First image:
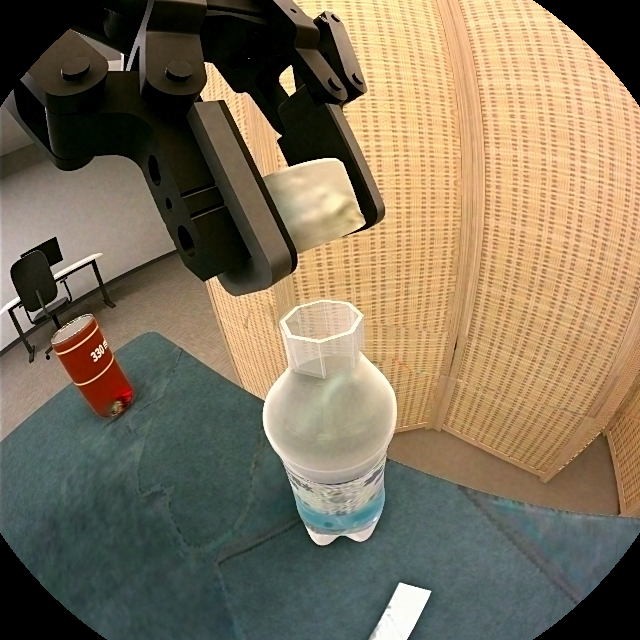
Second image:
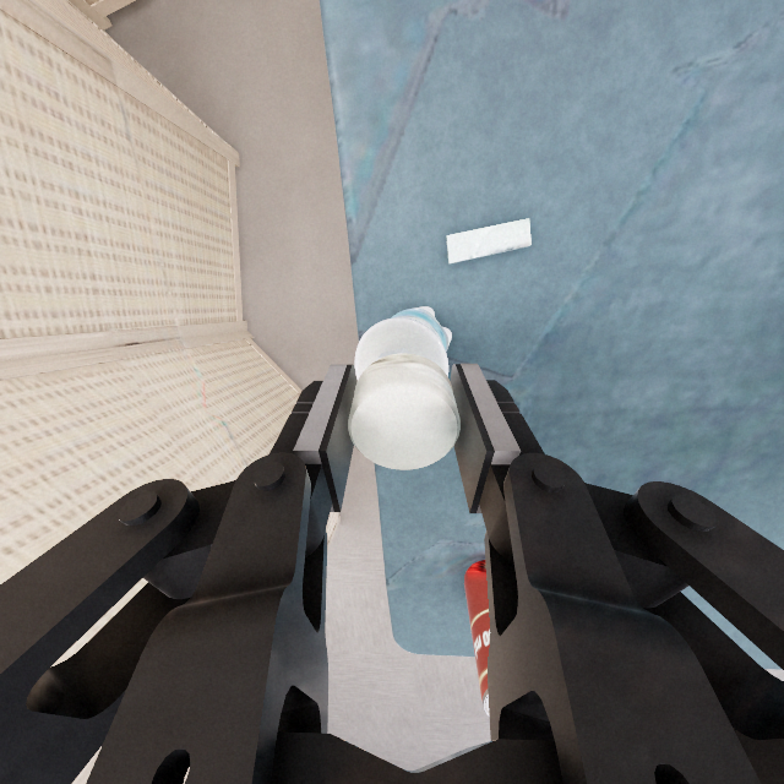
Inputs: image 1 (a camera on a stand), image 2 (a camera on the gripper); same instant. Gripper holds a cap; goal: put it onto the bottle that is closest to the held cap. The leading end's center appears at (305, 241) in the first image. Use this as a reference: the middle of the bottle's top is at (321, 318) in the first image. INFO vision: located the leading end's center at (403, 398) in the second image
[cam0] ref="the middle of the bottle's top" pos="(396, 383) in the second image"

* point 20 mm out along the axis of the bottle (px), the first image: (313, 256)
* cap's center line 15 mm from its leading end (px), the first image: (284, 186)
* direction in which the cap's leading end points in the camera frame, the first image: [0.33, 0.86, 0.40]
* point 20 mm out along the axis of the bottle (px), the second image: (390, 399)
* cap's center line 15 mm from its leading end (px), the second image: (403, 427)
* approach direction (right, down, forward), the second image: [0.11, -0.30, 0.95]
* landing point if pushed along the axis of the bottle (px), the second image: (407, 378)
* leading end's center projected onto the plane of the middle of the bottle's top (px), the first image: (317, 327)

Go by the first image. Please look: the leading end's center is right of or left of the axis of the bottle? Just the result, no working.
left

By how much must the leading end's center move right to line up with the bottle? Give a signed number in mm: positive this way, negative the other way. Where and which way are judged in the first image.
1.5

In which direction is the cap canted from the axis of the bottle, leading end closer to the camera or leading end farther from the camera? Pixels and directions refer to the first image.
closer

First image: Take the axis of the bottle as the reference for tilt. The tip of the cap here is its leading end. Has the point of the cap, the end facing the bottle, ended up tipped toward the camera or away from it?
Toward the camera

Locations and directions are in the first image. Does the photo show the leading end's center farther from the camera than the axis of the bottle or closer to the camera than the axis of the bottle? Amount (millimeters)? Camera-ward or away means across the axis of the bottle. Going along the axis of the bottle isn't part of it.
closer, 5.1 mm

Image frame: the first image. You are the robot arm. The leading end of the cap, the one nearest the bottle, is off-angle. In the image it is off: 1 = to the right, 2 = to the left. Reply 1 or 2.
1

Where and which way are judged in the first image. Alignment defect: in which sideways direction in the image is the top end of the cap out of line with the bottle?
Left
